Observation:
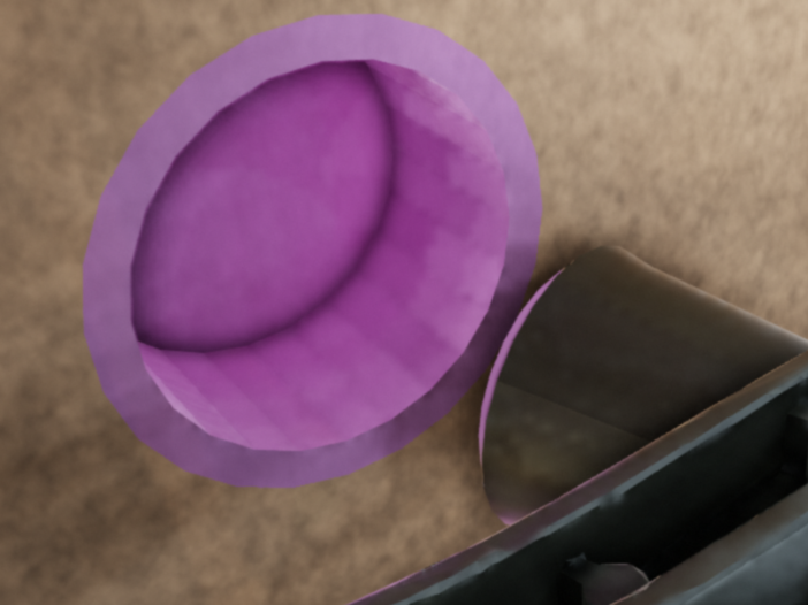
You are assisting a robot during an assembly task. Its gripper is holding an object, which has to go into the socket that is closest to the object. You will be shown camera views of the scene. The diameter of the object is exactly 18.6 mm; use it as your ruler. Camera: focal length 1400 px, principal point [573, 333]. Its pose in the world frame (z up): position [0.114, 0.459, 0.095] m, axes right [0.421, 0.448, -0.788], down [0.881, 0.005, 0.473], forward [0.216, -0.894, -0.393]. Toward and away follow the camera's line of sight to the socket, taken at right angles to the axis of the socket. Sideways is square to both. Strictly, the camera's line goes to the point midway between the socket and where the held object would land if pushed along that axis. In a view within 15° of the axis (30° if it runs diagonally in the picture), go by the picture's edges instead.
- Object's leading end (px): [542, 376]
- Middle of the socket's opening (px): [334, 264]
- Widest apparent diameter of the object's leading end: 275 px
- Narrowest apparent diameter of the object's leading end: 124 px
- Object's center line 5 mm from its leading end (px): [609, 403]
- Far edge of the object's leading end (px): [585, 420]
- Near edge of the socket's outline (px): [179, 150]
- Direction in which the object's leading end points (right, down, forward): [-0.84, -0.32, 0.44]
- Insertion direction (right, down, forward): [-0.59, -0.40, 0.70]
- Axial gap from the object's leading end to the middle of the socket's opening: 3.9 mm
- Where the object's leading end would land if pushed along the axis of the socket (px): [508, 351]
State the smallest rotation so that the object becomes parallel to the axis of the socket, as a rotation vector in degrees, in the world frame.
[17, -9, 8]
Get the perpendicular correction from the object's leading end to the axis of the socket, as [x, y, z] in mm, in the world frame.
[-10.8, 5.5, 9.3]
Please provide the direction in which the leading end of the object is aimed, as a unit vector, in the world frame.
[-0.54, -0.77, 0.33]
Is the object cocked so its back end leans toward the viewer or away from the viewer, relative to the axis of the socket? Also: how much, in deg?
Away, 16.7°
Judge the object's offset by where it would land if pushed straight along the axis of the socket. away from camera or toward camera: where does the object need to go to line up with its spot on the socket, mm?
toward camera, 15.1 mm
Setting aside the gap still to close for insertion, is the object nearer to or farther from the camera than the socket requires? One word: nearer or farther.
farther
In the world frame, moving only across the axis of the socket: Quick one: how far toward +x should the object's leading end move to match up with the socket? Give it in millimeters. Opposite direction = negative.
-10.8
